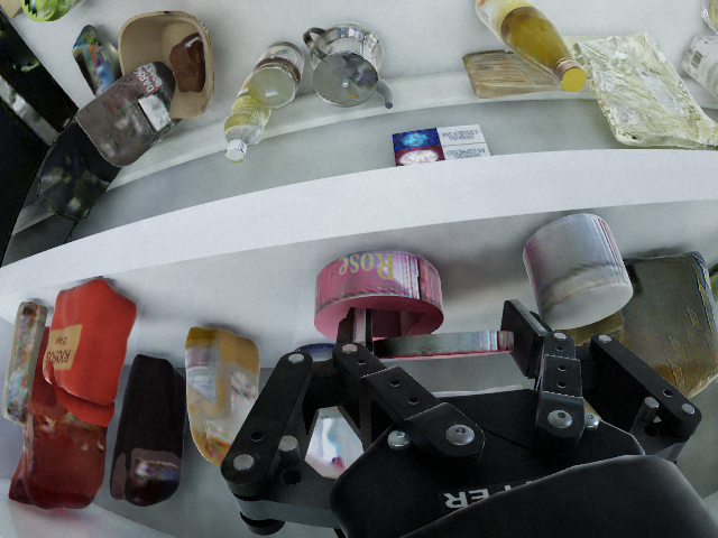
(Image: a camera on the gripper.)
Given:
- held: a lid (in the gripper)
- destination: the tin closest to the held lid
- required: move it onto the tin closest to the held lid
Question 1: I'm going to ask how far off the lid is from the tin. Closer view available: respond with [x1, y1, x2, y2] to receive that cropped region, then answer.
[190, 130, 580, 520]
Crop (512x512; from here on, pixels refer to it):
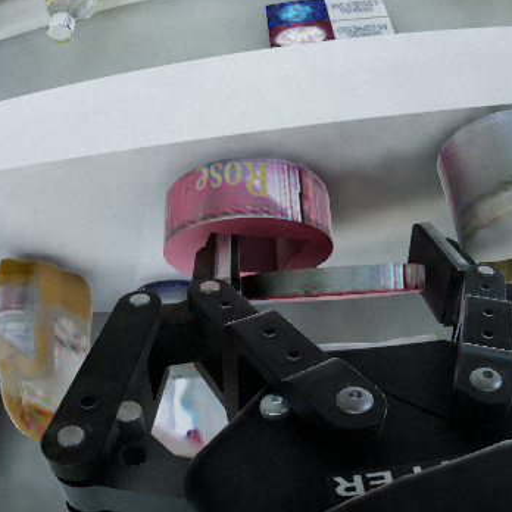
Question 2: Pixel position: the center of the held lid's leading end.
x=332, y=274
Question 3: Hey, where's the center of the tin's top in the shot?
x=248, y=255
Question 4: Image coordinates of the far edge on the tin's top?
x=256, y=282
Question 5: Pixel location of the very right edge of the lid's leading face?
x=420, y=268
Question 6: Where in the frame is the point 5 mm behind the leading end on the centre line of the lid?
x=333, y=288
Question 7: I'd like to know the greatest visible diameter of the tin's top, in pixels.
171
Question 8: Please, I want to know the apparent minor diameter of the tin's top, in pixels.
66
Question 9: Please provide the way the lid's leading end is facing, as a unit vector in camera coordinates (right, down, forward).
[-0.01, -0.96, 0.28]
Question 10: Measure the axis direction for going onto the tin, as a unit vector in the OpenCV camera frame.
[-0.01, -0.85, 0.52]
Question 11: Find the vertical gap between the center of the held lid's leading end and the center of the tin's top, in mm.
13.4
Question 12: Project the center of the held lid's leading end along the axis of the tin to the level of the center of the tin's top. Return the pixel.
x=328, y=240
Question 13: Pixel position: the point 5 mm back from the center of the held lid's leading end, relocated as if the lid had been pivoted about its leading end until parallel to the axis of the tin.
x=333, y=288
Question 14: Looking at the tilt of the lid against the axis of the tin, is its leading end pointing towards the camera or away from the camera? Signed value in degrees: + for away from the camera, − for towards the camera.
-15
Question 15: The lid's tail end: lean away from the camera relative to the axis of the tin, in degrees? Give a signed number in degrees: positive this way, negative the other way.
15
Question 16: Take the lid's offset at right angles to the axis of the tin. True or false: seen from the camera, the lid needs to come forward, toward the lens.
False
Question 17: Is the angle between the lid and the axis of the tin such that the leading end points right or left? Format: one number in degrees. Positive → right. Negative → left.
2
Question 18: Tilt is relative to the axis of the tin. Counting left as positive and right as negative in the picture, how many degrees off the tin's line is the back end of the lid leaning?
2°
